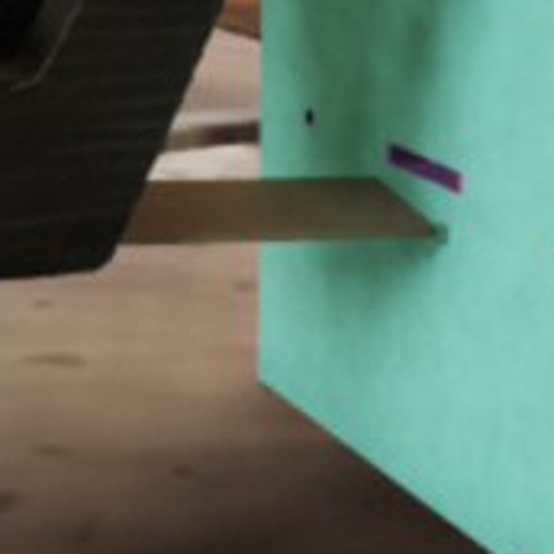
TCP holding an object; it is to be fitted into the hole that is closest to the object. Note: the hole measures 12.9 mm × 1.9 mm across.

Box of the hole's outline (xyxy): [390, 143, 460, 193]
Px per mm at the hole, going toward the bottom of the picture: 10.9

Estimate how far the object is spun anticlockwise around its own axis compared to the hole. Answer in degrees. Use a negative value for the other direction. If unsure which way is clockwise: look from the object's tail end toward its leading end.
-10
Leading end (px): (405, 205)
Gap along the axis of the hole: 1.6 mm
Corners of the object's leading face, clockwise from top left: (375, 175), (438, 227), (436, 237), (374, 185)
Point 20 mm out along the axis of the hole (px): (216, 179)
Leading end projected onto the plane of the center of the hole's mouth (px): (420, 204)

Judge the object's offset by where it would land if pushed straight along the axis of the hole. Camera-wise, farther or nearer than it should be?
Farther
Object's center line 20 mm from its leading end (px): (198, 212)
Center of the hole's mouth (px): (424, 167)

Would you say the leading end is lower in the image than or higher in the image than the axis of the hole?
Lower

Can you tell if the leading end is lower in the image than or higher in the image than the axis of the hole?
Lower

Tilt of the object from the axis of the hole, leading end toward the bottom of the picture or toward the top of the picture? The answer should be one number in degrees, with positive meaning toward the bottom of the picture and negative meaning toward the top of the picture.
2
